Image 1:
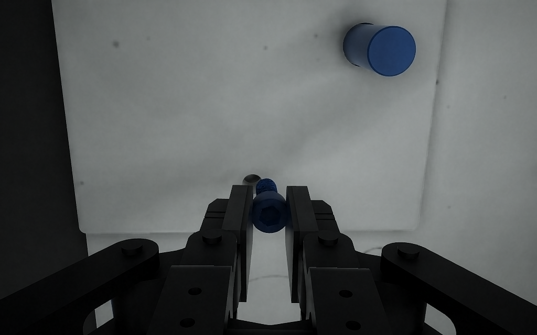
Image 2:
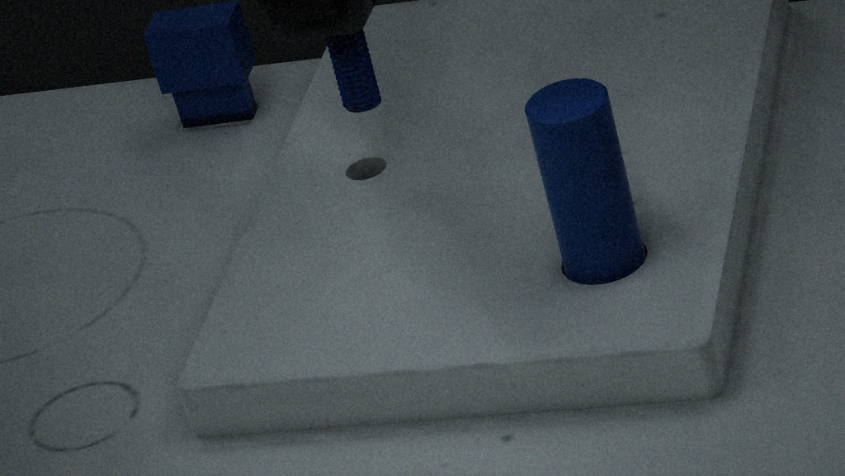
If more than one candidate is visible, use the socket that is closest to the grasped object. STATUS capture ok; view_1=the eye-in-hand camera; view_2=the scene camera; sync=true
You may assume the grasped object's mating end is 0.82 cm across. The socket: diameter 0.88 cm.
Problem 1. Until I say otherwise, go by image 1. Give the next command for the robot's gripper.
Move the grasped object 0.5 cm left and 0.5 cm farther from the camera. Then push it straight in.
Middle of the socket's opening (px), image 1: (252, 184)
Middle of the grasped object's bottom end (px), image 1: (266, 188)
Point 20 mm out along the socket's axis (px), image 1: (253, 202)
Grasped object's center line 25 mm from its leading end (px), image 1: (269, 213)
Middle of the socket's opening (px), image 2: (366, 168)
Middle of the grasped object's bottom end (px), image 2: (362, 103)
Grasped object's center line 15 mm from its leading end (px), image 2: (345, 40)
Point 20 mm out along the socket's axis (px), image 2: (342, 88)
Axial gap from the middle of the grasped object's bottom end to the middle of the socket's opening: 1.9 cm
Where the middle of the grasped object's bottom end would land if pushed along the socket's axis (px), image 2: (384, 177)
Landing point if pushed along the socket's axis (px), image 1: (263, 172)

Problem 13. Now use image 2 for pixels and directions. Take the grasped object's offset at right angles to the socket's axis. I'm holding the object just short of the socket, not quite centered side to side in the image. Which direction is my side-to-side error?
Rightward.

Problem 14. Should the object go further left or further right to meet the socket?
left
